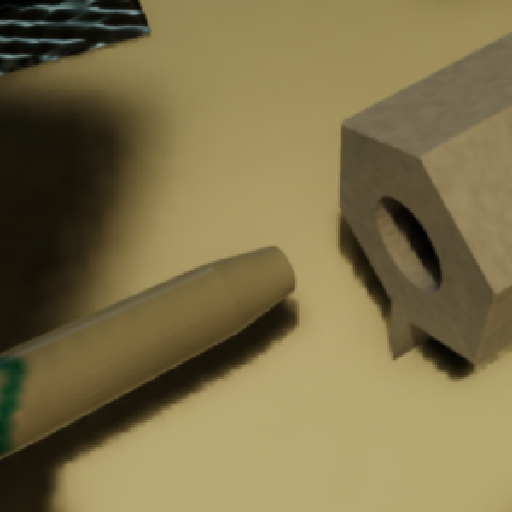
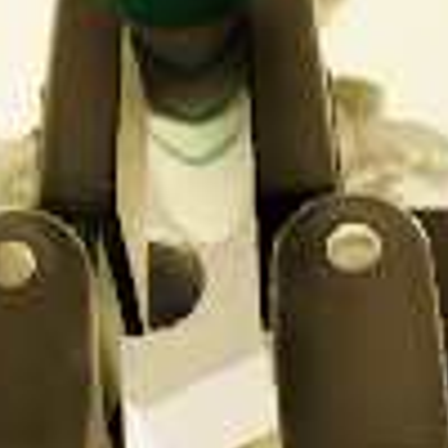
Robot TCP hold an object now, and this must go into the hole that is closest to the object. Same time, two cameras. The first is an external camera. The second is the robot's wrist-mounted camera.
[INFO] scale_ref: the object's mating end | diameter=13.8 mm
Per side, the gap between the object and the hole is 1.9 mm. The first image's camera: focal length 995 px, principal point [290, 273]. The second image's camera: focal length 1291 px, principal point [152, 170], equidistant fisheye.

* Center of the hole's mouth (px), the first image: [407, 244]
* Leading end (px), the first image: [283, 268]
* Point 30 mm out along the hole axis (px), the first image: [251, 335]
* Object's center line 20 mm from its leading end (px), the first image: [177, 319]
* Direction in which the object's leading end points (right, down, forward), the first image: [0.85, -0.42, 0.34]
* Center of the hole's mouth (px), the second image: [151, 279]
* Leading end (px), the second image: [209, 217]
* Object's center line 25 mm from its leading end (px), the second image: [203, 163]
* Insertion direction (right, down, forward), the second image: [0.09, 0.40, 0.91]
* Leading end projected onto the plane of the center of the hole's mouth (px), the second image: [214, 256]
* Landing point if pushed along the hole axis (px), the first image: [370, 219]

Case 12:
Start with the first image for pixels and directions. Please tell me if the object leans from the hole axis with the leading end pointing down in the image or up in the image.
Down

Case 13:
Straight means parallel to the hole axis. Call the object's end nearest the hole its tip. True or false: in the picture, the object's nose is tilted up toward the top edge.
False

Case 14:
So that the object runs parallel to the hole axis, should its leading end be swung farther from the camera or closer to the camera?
Closer

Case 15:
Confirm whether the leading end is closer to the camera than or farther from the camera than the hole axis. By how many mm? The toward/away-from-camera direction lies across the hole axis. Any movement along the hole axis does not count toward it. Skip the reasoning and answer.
8.8 mm farther
